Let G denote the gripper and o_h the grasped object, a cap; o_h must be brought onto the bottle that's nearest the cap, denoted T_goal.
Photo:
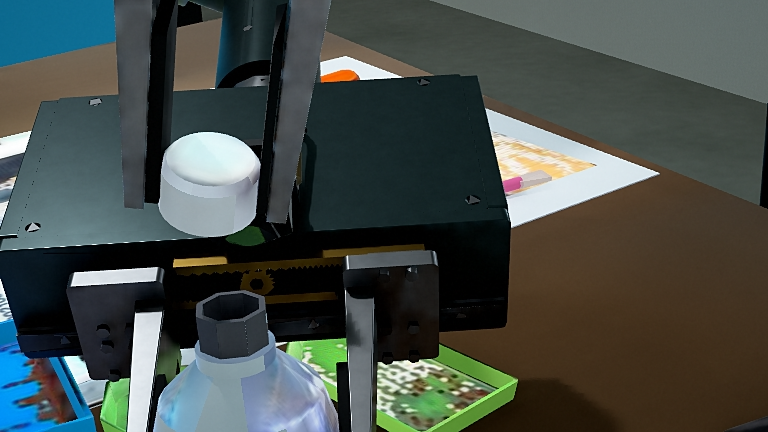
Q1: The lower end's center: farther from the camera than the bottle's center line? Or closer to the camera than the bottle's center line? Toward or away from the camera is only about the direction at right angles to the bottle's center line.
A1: closer
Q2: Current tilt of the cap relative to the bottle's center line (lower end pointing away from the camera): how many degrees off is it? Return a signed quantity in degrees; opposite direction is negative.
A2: 19
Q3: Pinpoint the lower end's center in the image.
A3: [208, 204]
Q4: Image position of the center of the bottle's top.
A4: [230, 306]
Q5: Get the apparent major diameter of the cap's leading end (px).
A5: 99 px
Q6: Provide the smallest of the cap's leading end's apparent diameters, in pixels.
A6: 63 px
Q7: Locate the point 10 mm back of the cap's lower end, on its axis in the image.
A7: [210, 169]
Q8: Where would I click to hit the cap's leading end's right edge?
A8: [257, 203]
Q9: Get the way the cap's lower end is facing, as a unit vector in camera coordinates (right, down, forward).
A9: [-0.14, 0.76, 0.64]
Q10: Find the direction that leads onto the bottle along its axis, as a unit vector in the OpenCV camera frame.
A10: [0.05, 0.92, 0.39]
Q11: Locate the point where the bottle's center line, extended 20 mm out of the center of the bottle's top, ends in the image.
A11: [221, 228]
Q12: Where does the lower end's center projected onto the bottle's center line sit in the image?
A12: [218, 201]
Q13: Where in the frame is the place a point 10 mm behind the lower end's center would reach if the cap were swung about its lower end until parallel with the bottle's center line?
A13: [203, 162]
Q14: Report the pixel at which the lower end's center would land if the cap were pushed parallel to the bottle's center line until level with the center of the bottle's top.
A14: [221, 310]
